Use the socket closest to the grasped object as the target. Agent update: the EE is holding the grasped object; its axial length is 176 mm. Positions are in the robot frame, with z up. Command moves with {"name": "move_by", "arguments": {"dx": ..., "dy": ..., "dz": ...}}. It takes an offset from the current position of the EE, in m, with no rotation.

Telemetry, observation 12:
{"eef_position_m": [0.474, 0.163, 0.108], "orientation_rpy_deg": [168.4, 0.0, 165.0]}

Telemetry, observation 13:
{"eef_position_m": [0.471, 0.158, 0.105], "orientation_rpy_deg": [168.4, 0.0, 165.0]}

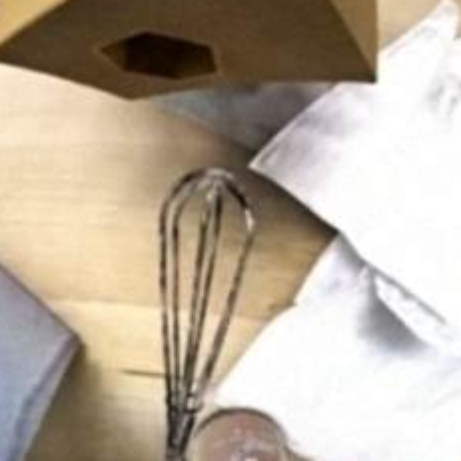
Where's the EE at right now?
[0.471, 0.158, 0.105]
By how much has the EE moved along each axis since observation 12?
[-0.003, -0.005, -0.003]
